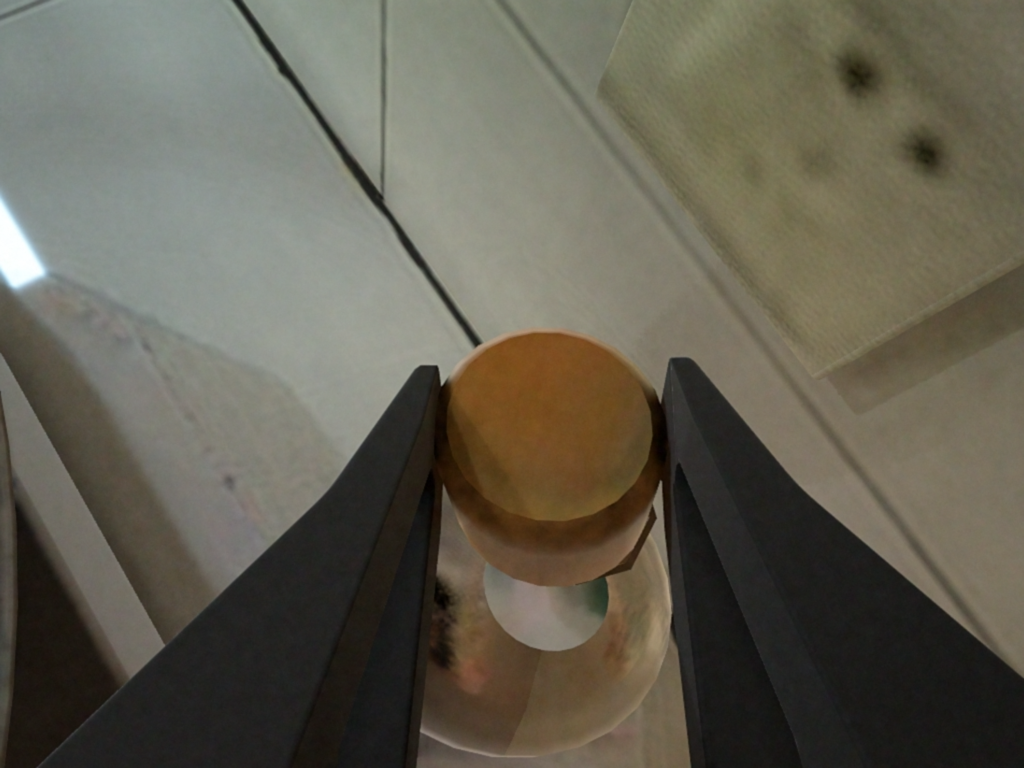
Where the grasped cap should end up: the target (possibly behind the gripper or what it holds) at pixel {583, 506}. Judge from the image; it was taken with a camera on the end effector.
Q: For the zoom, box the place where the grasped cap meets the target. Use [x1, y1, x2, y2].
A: [390, 300, 760, 670]
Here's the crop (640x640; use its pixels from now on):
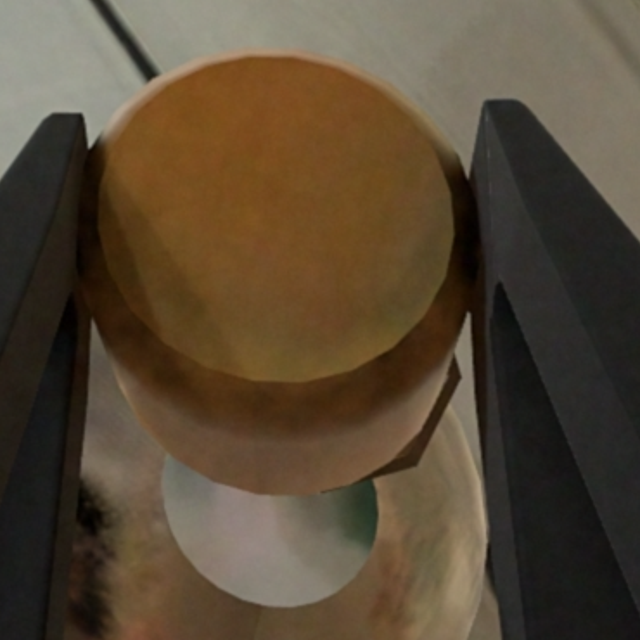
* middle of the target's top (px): (334, 357)
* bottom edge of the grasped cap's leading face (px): (281, 499)
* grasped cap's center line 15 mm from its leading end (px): (285, 271)
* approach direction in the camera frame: [-0.16, 0.26, 0.95]
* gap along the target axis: 11.4 mm
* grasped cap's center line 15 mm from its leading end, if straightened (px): (313, 303)

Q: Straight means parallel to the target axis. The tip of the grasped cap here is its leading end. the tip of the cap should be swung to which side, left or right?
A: left

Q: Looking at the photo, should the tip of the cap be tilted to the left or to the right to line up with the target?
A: To the left.

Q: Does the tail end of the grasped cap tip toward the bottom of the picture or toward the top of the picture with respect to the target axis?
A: up

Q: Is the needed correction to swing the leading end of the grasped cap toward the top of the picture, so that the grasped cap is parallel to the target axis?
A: yes

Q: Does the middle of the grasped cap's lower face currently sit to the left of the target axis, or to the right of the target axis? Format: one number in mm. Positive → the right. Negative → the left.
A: -8.7
